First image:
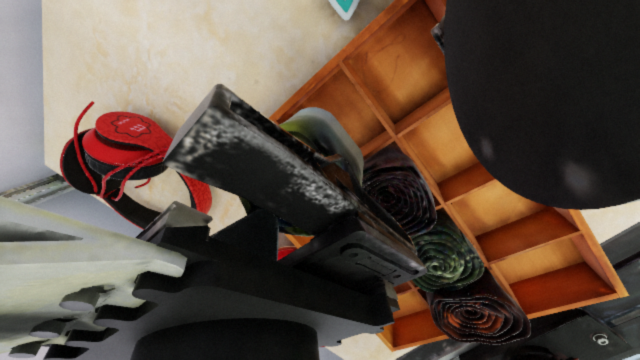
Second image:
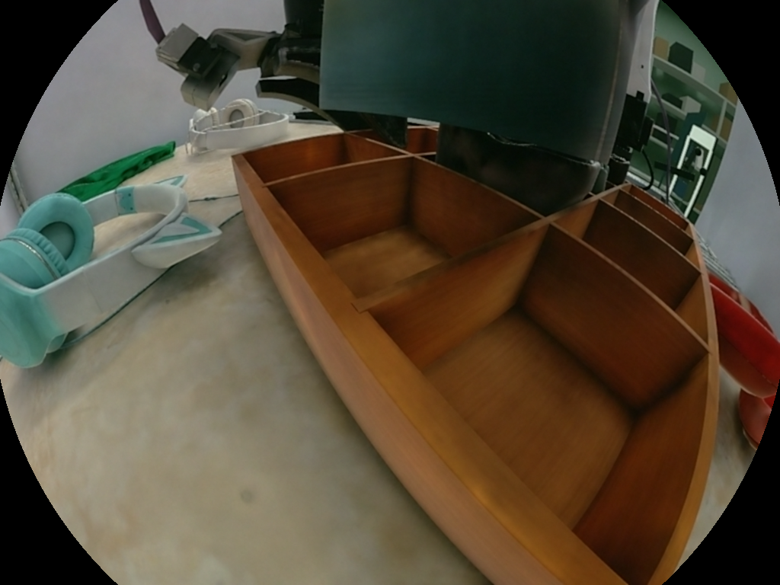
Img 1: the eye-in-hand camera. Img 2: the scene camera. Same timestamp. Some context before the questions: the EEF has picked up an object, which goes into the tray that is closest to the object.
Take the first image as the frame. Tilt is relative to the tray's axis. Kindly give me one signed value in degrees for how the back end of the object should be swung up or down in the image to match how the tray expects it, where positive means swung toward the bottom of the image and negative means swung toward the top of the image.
-2°

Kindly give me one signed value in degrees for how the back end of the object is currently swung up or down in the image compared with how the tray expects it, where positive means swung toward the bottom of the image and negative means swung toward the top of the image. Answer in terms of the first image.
+2°

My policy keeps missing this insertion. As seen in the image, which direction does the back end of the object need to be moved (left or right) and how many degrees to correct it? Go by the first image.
Left, 3 degrees

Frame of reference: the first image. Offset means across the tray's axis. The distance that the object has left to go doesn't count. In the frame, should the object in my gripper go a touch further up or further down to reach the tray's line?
up

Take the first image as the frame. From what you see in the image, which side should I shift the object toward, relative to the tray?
The right
